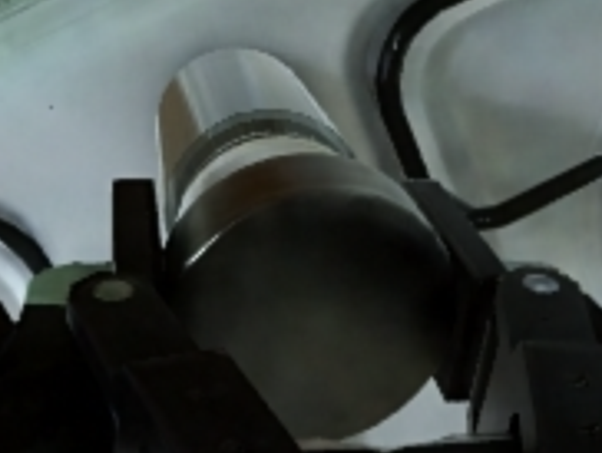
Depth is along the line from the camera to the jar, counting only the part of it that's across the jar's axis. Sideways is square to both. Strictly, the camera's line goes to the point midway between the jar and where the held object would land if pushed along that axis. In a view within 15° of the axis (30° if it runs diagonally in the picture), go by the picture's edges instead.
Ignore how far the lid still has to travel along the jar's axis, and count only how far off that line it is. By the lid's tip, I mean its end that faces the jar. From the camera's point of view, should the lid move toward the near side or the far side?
Toward the far side.
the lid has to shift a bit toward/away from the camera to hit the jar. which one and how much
away, 7.7 mm
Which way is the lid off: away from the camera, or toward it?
toward
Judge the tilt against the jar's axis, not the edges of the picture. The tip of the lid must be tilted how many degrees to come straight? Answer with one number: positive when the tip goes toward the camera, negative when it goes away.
-7°
